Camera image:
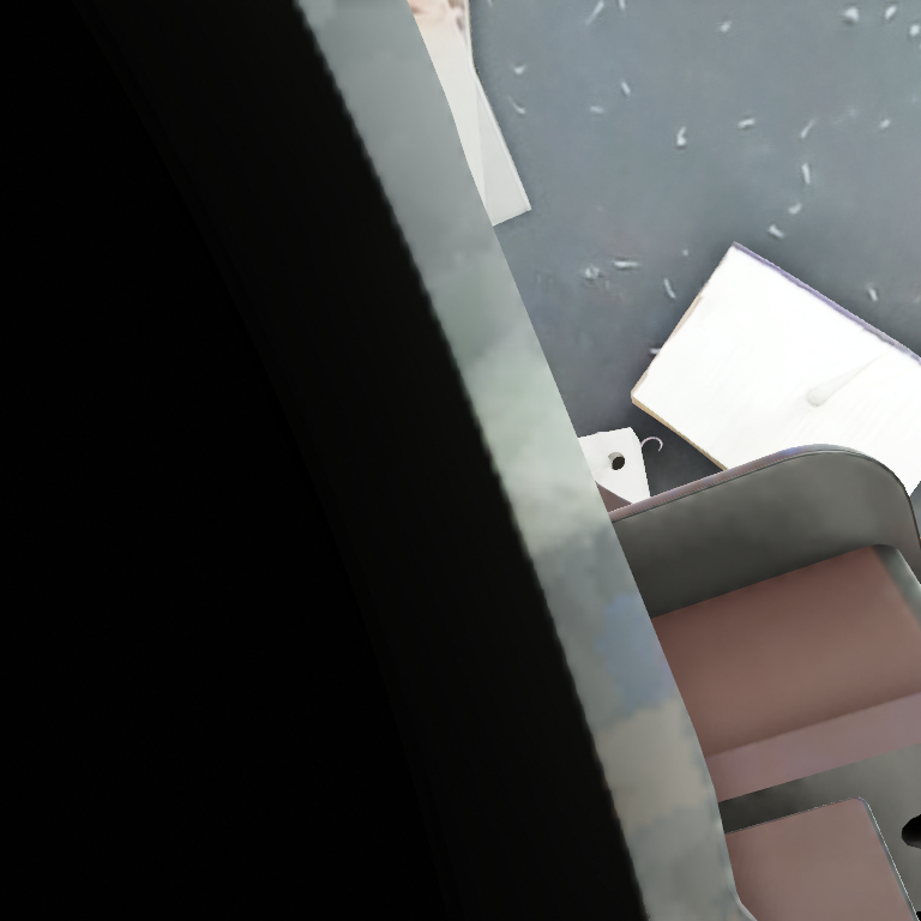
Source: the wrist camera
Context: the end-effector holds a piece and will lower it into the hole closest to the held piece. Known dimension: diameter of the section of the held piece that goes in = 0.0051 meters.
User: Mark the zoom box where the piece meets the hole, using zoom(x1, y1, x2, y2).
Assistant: zoom(550, 390, 670, 510)
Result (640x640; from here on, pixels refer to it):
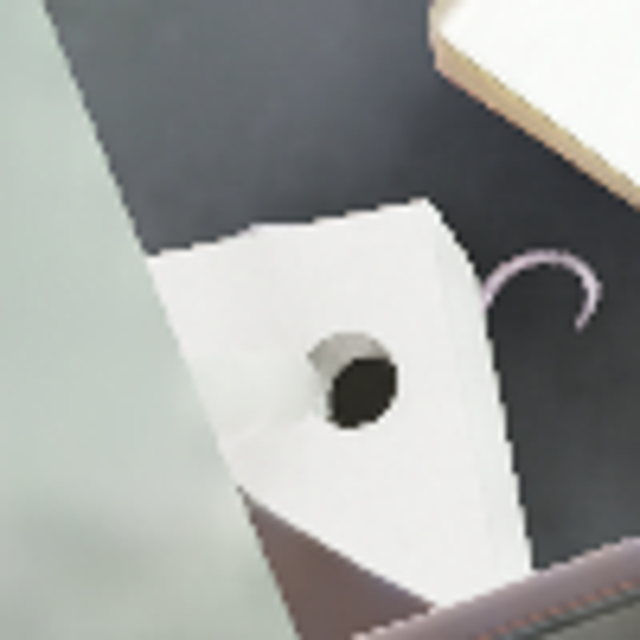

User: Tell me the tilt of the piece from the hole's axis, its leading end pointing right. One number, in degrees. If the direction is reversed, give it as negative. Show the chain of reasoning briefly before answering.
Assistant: Leading end at (281, 388)
50 mm back along its center line: (216, 403)
If it were straight, that would be at (187, 313)
The difference has a component of 27.7 px right
At about 17.83 px/mm, that's 27.7 / 17.83 = 1.6 mm
Its tail end leans asin(1.6 / 50) = 2° that way, so its leading end points left
Answer: -2

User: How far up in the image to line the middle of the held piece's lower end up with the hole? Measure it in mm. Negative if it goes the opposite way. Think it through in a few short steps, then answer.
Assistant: Leading end at (281, 388), hole at (349, 379)
Gap along the axis ≈ 0.3 mm
Pushed straight in, it lands at (281, 388)
Its miss has a component of 8.0 px down in the image
Scale that way ≈ 15.33 px/mm
Offset = 8.0 / 15.33 = 0.5 mm
Answer: +0.5

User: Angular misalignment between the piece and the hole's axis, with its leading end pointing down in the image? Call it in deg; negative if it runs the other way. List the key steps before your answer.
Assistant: Leading end at (281, 388)
50 mm back along its center line: (216, 403)
If it were straight, that would be at (187, 313)
The difference has a component of 90.8 px down in the image
At about 17.74 px/mm, that's 90.8 / 17.74 = 5.1 mm
Its tail end leans asin(5.1 / 50) = 6° that way, so its leading end points up in the image
Answer: -6
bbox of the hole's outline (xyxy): [300, 330, 398, 428]
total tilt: 6 degrees
